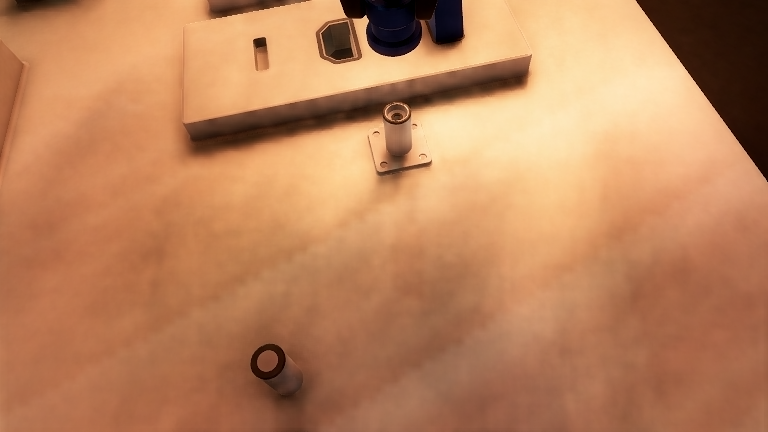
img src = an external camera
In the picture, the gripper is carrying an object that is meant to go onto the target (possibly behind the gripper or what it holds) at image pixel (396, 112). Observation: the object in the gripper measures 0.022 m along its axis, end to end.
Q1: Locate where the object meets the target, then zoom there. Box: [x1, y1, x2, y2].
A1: [330, 0, 510, 180]
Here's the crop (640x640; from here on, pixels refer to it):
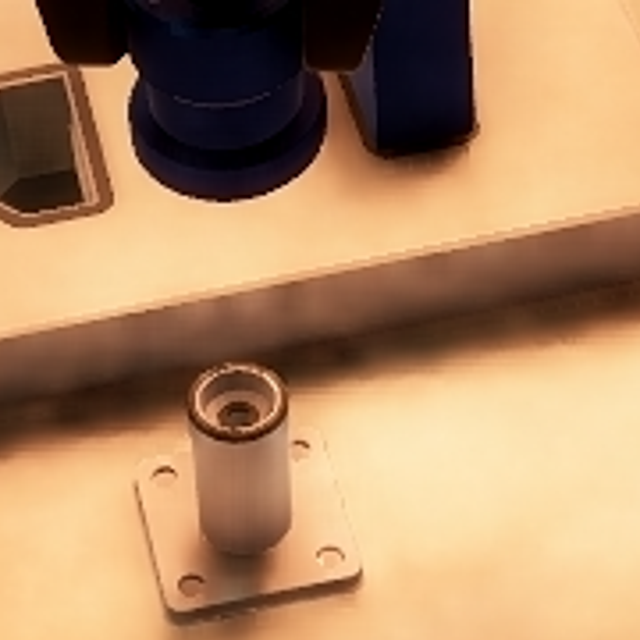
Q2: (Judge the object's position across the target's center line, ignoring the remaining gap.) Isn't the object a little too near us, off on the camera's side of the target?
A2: No
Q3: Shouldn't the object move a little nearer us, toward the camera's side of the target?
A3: Yes
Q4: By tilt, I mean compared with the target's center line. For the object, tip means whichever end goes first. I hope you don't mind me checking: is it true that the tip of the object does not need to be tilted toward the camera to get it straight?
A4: No
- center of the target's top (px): (237, 398)
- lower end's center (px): (228, 132)
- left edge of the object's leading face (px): (131, 140)
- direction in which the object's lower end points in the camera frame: [0.07, 0.43, 0.90]
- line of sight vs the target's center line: 42°
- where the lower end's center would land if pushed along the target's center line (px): (241, 327)
